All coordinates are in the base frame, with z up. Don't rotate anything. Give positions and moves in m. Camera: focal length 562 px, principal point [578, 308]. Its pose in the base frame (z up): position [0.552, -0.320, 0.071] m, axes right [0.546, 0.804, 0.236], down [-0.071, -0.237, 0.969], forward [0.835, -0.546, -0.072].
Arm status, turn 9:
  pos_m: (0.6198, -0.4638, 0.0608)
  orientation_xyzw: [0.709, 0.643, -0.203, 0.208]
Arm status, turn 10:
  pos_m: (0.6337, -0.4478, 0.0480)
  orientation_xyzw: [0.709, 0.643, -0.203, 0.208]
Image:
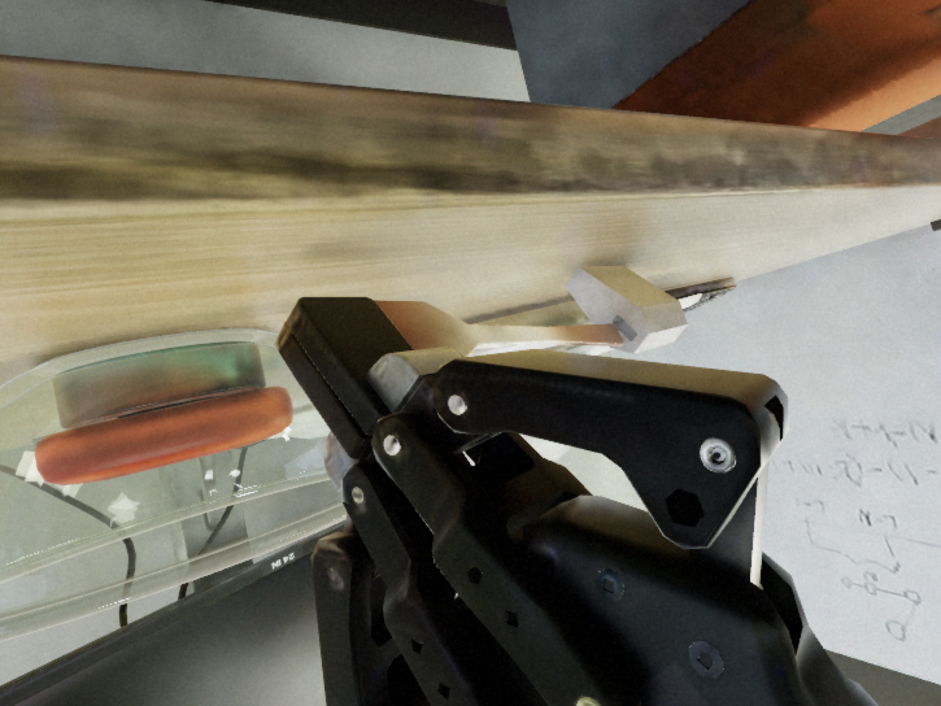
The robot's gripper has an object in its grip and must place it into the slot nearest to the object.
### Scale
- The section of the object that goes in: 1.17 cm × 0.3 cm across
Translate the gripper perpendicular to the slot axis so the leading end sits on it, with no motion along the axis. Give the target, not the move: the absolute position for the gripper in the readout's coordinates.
(0.6337, -0.4458, 0.0456)
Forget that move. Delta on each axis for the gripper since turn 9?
(0.0139, 0.0160, -0.0128)
